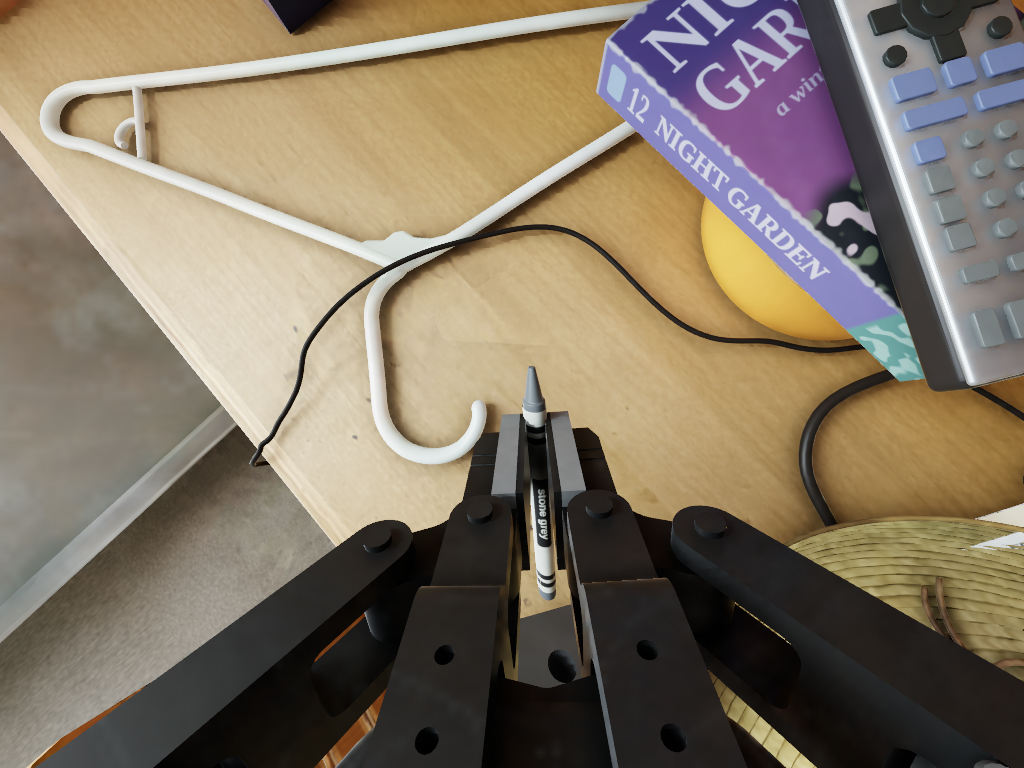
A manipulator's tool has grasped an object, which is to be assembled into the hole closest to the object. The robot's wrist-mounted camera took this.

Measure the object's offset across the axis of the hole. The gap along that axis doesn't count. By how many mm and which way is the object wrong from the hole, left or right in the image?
3.5 mm left

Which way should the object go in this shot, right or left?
It should go right.

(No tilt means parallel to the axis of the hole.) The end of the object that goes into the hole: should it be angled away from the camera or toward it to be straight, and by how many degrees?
Toward the camera, 6°

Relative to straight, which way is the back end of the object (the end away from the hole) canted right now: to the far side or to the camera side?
Camera side

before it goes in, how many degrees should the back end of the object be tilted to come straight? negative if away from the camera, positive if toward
-6°

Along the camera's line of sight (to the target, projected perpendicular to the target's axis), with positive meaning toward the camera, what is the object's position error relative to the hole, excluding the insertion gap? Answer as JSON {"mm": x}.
{"mm": -9.3}

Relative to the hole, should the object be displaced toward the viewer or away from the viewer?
Toward the viewer

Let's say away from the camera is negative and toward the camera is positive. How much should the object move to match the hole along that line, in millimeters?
+9.3 mm
